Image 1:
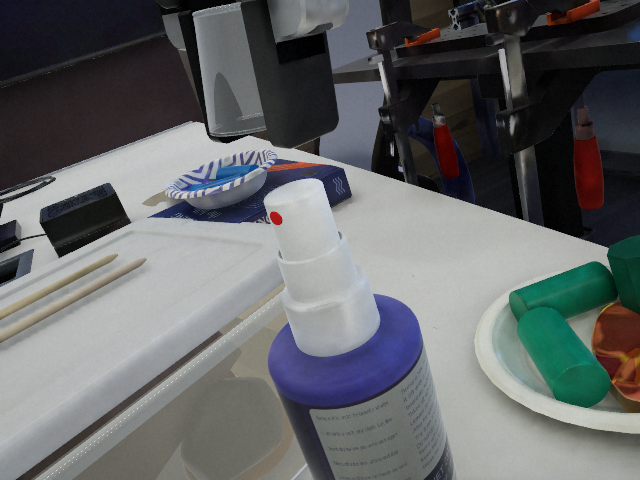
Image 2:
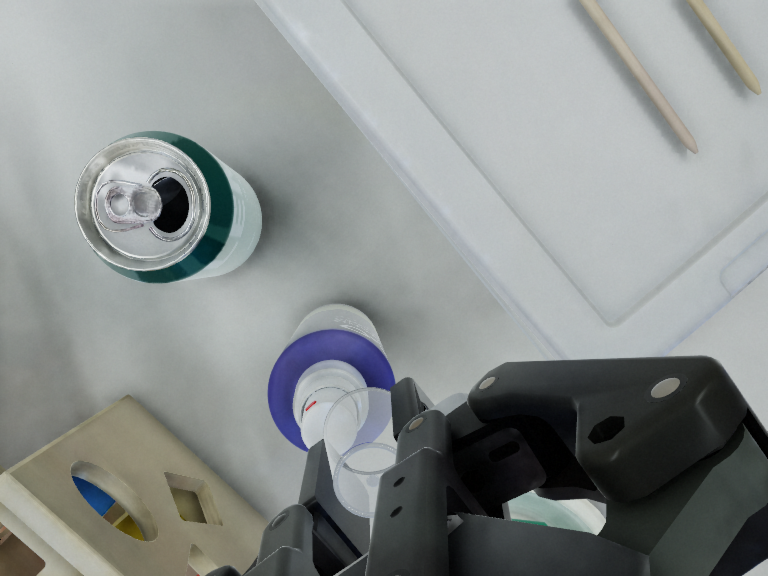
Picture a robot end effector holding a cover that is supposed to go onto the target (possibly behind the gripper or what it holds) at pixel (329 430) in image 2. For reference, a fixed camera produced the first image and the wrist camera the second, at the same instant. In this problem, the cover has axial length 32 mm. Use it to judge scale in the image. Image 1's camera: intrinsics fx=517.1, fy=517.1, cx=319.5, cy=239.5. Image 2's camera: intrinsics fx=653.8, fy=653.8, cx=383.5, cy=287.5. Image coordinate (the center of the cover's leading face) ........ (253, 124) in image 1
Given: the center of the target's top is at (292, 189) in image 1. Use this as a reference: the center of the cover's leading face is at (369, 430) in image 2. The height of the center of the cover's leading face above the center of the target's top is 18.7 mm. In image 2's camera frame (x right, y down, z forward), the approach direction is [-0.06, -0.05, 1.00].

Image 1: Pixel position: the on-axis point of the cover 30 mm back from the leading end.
(228, 12)

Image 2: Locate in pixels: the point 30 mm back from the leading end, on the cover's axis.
(373, 478)

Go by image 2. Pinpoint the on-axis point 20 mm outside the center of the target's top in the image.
(327, 449)

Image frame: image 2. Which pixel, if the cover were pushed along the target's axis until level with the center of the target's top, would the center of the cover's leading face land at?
(367, 414)

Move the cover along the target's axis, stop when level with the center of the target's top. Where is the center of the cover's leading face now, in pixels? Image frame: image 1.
(274, 183)

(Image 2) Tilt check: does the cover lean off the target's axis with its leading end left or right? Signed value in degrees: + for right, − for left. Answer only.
0.3

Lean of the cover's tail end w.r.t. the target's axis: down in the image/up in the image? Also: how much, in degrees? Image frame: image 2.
down, 6.4 degrees

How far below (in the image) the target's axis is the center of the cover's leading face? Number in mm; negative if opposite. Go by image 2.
-5

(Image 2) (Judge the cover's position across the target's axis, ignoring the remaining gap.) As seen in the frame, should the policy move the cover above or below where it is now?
Below
